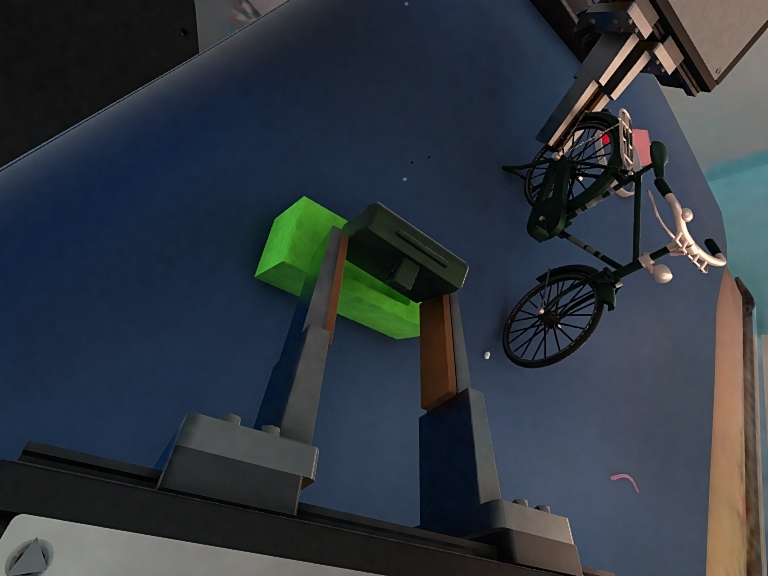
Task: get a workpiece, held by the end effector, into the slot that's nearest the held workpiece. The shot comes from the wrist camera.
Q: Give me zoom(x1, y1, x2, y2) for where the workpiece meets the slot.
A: zoom(270, 170, 490, 390)
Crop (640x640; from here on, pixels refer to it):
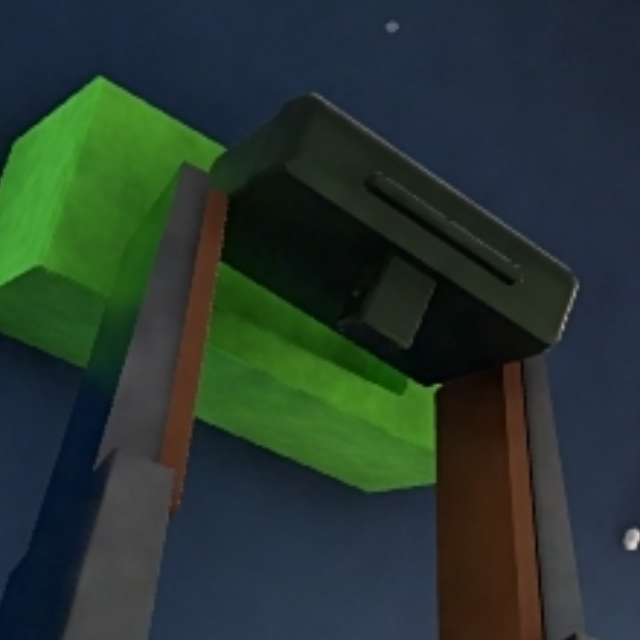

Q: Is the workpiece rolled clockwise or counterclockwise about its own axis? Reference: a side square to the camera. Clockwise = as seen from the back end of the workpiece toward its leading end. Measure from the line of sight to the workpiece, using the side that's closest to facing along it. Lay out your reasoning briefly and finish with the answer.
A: Across its leading end, its midline runs from [196, 193] to [444, 351]
Square to the camera, that would run from [256, 137] to [392, 412]
So it's rolled about 35° counterclockwise
Answer: counterclockwise

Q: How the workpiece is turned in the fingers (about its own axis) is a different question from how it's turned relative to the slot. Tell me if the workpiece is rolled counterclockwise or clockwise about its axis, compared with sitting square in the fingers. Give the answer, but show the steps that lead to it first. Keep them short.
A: Across its leading end, its midline runs from [196, 193] to [444, 351]
Square in the fingers, that would run from [189, 209] to [449, 336]
So it's rolled about 7° clockwise
Answer: clockwise

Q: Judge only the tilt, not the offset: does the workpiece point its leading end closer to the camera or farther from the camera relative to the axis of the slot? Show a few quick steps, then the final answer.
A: If it were straight, the workpiece would be seen about 40° from end-on
It's seen about 30° from end-on
Its back end leans 40 - 30 = 10° closer to the camera, so its leading end points farther from the camera
Answer: farther

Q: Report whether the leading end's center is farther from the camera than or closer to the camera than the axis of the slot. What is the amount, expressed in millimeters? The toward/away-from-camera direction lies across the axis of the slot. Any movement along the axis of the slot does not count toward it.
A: 4.3 mm closer

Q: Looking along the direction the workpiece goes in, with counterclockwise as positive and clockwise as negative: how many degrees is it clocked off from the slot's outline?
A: -9°

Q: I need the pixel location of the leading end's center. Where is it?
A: [325, 275]

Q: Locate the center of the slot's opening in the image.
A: [299, 286]

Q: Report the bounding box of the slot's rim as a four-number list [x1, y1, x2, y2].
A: [150, 163, 424, 398]

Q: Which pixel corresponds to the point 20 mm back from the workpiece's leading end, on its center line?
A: [397, 239]

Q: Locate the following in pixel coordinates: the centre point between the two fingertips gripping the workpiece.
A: [339, 299]

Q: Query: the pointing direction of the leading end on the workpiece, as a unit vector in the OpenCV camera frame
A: [-0.45, 0.17, 0.87]

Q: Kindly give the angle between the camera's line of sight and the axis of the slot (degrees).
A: 39

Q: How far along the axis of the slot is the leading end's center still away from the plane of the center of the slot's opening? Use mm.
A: 11.7 mm

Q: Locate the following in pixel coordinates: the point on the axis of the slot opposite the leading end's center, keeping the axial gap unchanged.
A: [347, 268]
